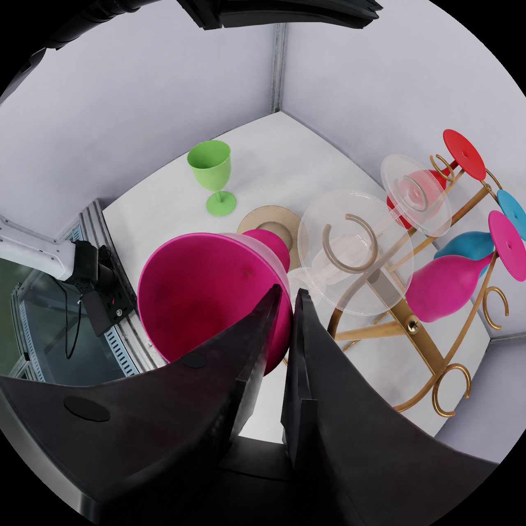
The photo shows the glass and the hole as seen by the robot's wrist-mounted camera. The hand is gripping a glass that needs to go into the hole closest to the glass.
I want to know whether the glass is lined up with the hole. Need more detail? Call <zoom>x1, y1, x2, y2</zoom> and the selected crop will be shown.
<zoom>130, 170, 350, 390</zoom>
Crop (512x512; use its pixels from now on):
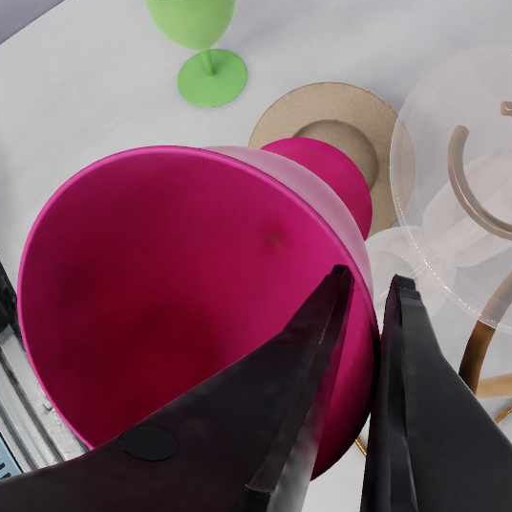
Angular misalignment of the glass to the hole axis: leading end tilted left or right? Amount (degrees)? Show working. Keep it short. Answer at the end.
Leading end at (298, 210)
50 mm back along its center line: (280, 231)
If it were straight, that would be at (280, 239)
The difference has a component of 0.2 px left
At about 2.32 px/mm, that's 0.2 / 2.32 = 0.1 mm
Its tail end leans asin(0.1 / 50) = 0° that way
Answer: 0°
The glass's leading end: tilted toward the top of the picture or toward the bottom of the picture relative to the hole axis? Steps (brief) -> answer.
Leading end at (298, 210)
50 mm back along its center line: (280, 231)
If it were straight, that would be at (280, 239)
The difference has a component of 8.2 px toward the top of the picture
At about 2.27 px/mm, that's 8.2 / 2.27 = 3.6 mm
Its tail end leans asin(3.6 / 50) = 4° that way, so its leading end points toward the bottom of the picture
Answer: Down
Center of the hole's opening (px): (329, 168)
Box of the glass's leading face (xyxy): [228, 137, 372, 281]
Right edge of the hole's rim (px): (378, 169)
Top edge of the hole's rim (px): (329, 119)
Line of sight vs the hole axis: 11°
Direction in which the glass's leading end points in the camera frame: [0.14, -0.18, 0.97]
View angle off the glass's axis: 13°
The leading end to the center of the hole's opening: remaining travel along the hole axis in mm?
Unclear from nearly end-on: probably 132 to 173 mm. A look from the side would settle it.
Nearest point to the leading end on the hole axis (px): (302, 212)
